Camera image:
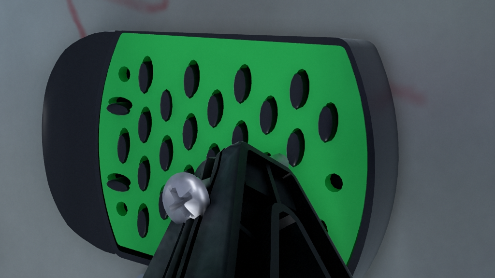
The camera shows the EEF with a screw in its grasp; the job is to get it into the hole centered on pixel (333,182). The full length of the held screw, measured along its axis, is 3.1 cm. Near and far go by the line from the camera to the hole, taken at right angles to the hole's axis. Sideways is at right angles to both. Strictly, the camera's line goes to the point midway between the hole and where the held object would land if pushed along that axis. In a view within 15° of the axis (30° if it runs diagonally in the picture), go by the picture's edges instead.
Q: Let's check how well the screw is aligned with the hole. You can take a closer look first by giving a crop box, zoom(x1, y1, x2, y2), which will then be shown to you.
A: zoom(240, 40, 440, 240)
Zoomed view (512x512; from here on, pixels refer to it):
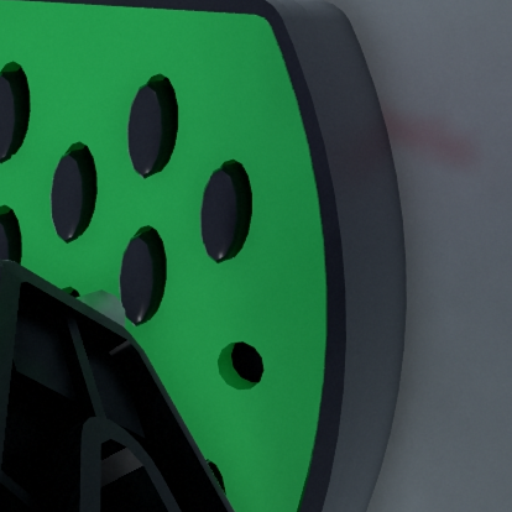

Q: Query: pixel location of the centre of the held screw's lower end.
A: (101, 316)

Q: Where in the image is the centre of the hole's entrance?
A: (240, 365)

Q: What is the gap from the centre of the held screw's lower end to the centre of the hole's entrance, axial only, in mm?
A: 25.6 mm

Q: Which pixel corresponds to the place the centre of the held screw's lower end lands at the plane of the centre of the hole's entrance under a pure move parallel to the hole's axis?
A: (235, 269)
